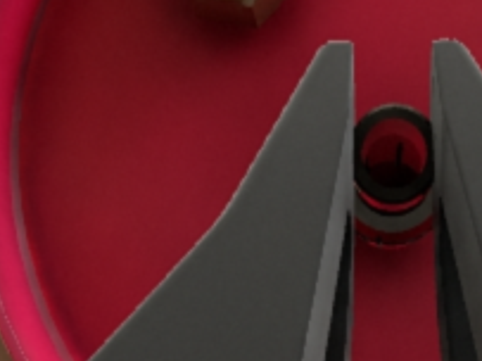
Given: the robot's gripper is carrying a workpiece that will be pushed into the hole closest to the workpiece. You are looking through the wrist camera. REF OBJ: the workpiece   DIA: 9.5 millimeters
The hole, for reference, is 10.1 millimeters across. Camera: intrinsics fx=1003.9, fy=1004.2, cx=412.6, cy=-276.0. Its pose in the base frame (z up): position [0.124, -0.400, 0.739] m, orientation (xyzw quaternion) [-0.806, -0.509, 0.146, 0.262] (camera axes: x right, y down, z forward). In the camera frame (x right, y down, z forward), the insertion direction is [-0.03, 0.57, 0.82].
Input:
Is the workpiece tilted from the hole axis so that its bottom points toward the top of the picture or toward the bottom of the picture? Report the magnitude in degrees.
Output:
7 degrees up
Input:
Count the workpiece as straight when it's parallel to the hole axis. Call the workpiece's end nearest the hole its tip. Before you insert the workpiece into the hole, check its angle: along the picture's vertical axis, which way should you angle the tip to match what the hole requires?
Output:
Down
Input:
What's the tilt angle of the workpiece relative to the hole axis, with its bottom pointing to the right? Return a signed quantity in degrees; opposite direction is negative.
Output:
0
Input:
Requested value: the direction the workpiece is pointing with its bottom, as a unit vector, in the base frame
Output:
[-0.11, 0.06, -0.99]
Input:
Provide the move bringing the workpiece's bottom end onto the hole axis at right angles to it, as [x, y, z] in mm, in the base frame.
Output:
[-1.5, 0.9, 0.0]
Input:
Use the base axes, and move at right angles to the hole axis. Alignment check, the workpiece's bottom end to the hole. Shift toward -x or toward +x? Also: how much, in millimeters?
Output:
1 mm -x
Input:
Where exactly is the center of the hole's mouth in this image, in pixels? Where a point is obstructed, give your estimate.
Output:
[392, 172]
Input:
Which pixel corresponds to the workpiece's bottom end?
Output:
[393, 164]
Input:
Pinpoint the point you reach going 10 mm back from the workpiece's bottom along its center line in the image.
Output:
[393, 157]
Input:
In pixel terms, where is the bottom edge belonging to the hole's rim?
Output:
[392, 217]
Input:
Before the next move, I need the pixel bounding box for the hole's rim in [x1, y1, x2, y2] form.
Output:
[352, 130, 432, 216]
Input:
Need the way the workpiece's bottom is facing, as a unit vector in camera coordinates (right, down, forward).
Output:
[-0.02, 0.47, 0.88]
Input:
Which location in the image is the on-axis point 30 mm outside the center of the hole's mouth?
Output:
[397, 112]
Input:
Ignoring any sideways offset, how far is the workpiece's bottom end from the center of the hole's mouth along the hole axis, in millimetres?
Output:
Unclear from nearly end-on: probably 11 to 26 mm. A look from the side would settle it.
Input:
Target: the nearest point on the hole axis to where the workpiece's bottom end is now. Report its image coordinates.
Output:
[394, 149]
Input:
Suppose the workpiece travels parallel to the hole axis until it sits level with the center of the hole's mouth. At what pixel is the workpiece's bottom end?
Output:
[391, 187]
